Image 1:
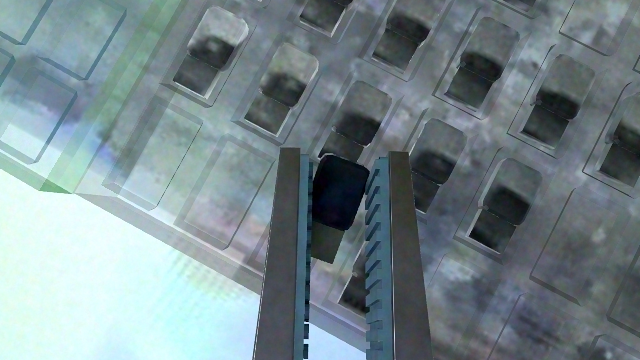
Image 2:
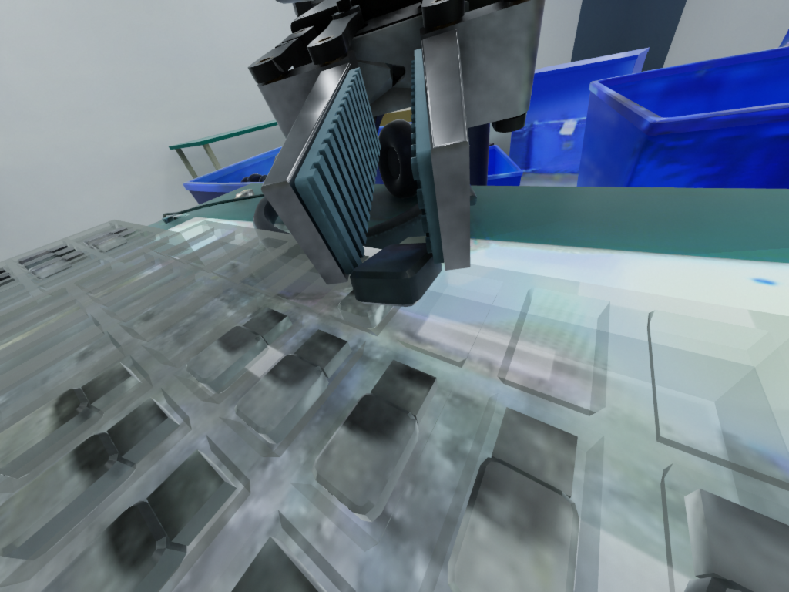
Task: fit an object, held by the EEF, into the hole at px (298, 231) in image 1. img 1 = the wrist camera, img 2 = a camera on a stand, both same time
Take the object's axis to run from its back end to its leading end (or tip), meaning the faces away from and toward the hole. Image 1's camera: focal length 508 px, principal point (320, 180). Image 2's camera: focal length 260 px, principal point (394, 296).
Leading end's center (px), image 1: (329, 205)
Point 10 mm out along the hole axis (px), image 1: (296, 231)
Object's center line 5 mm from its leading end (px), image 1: (330, 209)
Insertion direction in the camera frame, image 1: [0.02, 0.08, 1.00]
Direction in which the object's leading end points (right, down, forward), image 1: [-0.01, -0.15, 0.99]
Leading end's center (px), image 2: (410, 277)
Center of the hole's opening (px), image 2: (453, 308)
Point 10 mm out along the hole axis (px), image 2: (452, 281)
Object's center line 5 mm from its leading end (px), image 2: (407, 257)
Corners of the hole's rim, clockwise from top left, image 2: (446, 270), (503, 281), (464, 363), (395, 338)
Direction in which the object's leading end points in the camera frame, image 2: [0.18, 0.88, 0.43]
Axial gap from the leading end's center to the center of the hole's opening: 18 mm
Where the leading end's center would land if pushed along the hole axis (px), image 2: (419, 329)
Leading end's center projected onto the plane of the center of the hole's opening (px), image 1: (329, 207)

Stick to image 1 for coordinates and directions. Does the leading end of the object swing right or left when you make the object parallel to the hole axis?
Right

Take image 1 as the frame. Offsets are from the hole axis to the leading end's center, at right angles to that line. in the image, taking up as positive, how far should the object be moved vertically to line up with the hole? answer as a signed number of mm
-8 mm

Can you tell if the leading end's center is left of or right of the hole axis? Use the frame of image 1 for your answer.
Right

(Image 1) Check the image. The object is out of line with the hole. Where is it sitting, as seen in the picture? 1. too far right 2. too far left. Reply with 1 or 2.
1

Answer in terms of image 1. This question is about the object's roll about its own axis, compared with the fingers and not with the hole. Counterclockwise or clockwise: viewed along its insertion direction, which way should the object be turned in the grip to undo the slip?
It should be turned counterclockwise in the grip.

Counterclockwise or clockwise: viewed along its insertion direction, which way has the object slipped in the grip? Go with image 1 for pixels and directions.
It has slipped clockwise in the grip.

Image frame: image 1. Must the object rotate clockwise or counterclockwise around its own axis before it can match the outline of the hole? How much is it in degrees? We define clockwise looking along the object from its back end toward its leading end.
Clockwise, 8°

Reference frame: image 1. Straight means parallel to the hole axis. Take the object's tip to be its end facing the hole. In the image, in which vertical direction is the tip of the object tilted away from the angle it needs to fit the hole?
Up

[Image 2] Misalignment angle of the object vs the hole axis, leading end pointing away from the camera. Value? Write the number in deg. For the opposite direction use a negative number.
-13

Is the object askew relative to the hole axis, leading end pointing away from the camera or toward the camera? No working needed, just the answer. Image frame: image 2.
Toward
